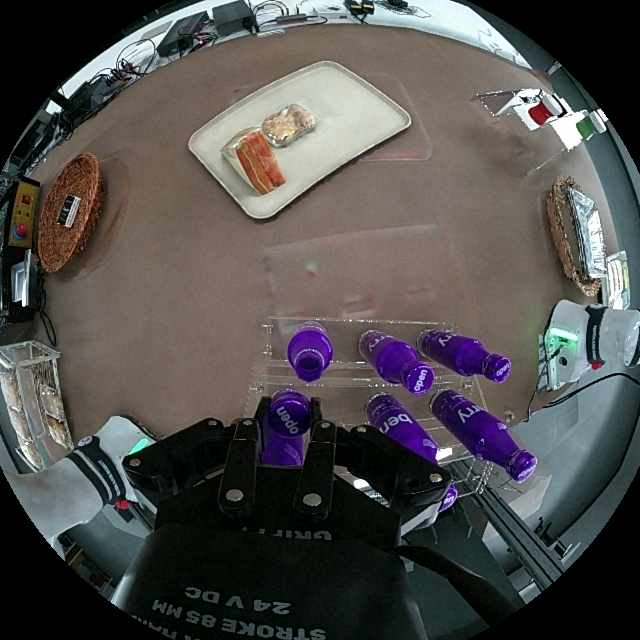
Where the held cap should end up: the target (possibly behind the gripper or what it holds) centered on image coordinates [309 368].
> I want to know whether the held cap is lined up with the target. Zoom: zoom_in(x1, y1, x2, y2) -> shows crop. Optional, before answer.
zoom_in(230, 320, 370, 460)
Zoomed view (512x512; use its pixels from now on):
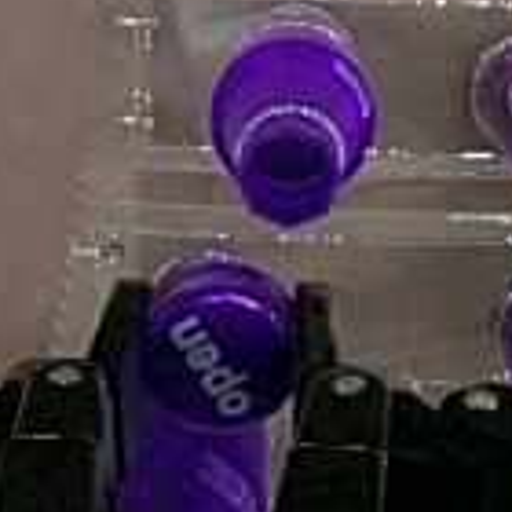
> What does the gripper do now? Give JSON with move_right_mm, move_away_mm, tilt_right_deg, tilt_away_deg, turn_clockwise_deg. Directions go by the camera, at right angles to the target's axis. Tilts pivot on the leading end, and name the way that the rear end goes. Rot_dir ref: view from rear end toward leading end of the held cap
{"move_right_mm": 8.9, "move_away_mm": -22.4, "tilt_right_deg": 0, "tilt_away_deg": 7, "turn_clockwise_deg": 0}
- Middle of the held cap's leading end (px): x=224, y=333
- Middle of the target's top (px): x=289, y=178
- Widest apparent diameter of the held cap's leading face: 154 px
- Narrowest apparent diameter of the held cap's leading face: 141 px
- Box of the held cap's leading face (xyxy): [148, 260, 301, 402]
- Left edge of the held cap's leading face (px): x=148, y=321
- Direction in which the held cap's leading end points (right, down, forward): [-0.04, 0.05, 1.00]
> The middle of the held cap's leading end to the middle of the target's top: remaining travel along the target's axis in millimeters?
Unclear from this far: about 19 to 40 mm. A closer look would settle it.
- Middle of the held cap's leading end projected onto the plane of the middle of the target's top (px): x=237, y=265
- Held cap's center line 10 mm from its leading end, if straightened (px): x=220, y=356
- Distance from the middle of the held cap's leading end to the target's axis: 24.1 mm
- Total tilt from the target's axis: 7.1°
